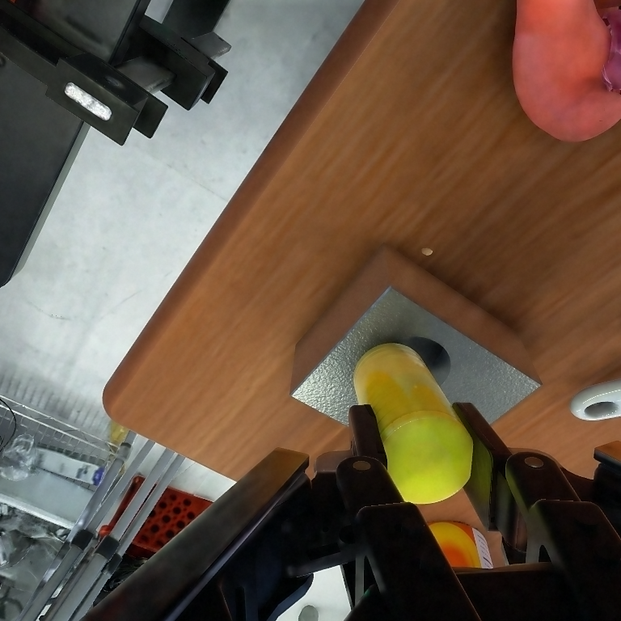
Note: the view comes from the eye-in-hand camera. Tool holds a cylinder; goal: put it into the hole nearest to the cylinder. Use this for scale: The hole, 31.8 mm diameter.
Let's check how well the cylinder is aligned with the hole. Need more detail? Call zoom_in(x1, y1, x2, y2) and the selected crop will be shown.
zoom_in(300, 310, 580, 590)
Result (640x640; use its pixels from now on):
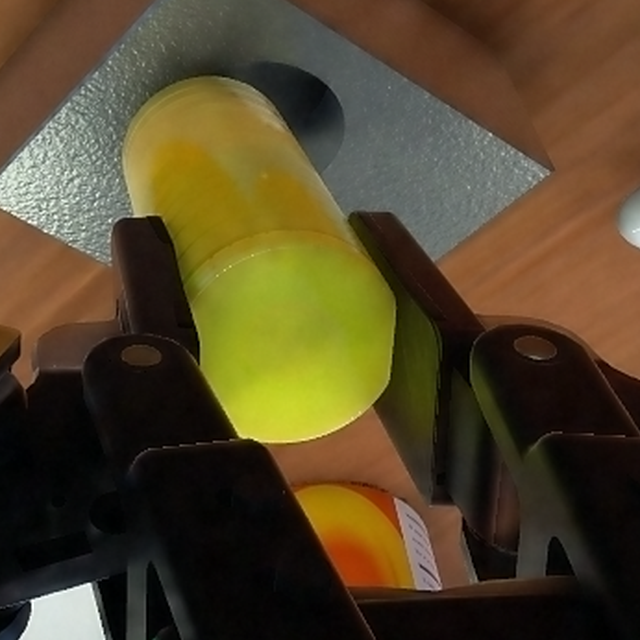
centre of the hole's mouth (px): (254, 132)
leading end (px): (204, 153)
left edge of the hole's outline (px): (165, 144)
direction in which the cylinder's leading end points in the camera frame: [-0.03, -0.28, 0.96]
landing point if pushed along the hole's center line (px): (202, 134)

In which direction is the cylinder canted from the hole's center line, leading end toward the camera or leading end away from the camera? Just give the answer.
away

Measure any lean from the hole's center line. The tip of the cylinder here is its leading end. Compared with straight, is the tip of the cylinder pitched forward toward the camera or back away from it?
The tip is pitched back away from the camera.

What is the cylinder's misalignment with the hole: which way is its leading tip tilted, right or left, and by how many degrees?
Left, 8 degrees

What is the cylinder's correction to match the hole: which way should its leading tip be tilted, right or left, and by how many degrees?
Right, 8 degrees

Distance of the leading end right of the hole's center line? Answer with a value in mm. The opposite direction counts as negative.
-9

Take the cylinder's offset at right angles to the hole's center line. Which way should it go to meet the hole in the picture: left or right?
Right
